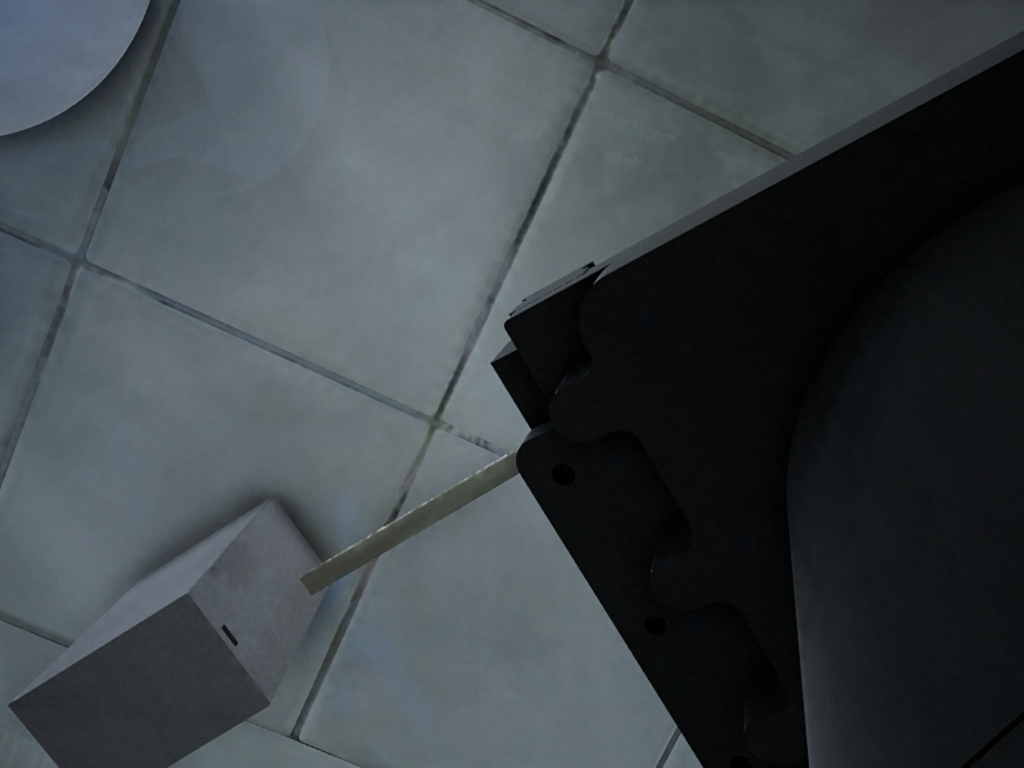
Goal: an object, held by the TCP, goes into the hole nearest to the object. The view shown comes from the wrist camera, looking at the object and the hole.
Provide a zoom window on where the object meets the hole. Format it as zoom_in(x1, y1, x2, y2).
zoom_in(140, 468, 440, 768)
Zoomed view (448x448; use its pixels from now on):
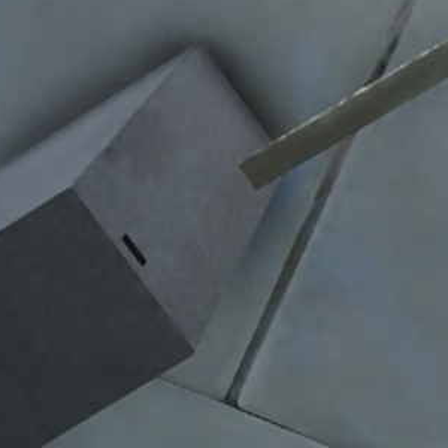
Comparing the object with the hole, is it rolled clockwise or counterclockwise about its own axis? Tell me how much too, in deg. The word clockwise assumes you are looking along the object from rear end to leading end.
1° counterclockwise
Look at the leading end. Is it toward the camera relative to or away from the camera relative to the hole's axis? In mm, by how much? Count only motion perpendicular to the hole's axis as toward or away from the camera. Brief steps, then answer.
Leading end at (248, 175), hole at (134, 250)
Gap along the axis ≈ 21.9 mm
Pushed straight in, it lands at (126, 250)
Its miss has a component of 7.0 px toward the camera
Scale that way ≈ 3.62 px/mm
Offset = 7.0 / 3.62 = 1.9 mm
Answer: 1.9 mm toward
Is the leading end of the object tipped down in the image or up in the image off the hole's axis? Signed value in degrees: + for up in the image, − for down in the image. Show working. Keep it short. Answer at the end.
Leading end at (248, 175)
20 mm back along its center line: (363, 107)
If it were straight, that would be at (361, 106)
The difference has a component of 2.6 px down in the image
At about 6.87 px/mm, that's 2.6 / 6.87 = 0.4 mm
Its rear end leans asin(0.4 / 20) = 1° that way, so its leading end points up in the image
Answer: 1
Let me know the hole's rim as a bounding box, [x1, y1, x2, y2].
[121, 232, 147, 267]
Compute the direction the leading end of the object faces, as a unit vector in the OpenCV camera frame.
[-0.86, 0.51, 0.05]
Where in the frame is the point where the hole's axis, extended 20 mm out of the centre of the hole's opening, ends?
(244, 182)
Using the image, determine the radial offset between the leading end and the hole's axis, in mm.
2.0
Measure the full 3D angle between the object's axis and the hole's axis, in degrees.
2
